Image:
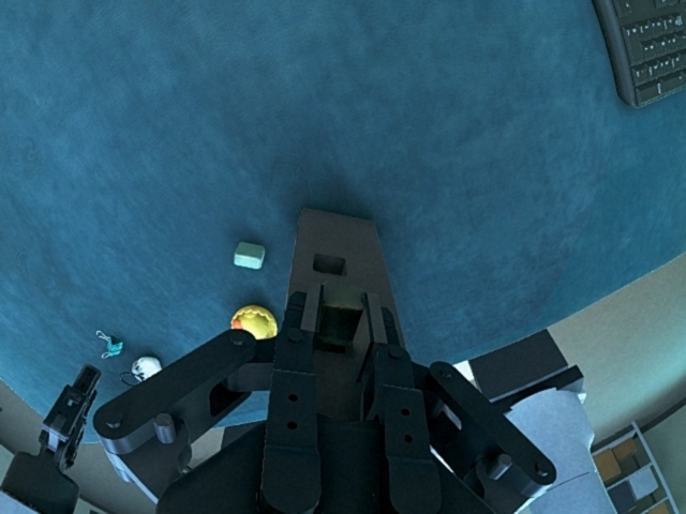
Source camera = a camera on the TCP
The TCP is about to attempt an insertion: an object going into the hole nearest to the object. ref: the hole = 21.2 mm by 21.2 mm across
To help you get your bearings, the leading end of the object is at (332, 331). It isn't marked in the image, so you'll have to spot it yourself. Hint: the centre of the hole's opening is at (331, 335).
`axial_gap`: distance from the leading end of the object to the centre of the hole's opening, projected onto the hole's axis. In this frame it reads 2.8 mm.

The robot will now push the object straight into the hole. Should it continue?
Not yet. Turn the object 3 degrees anticlockwise, as seen from its back end. Then guide it straight in.

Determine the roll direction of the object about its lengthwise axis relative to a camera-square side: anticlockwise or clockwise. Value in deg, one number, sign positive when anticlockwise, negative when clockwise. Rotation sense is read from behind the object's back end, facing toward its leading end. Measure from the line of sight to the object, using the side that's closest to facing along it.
9

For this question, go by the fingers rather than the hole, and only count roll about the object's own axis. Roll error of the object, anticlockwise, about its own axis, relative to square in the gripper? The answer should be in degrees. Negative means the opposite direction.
1

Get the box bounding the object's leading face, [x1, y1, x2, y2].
[312, 315, 351, 347]

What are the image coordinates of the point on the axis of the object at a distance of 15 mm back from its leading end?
(339, 307)

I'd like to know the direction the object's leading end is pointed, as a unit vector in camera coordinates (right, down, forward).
[-0.22, 0.83, 0.51]

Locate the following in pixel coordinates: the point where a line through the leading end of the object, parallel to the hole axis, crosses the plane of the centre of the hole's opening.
(331, 335)

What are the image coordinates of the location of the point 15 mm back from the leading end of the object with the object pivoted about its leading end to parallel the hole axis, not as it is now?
(340, 308)
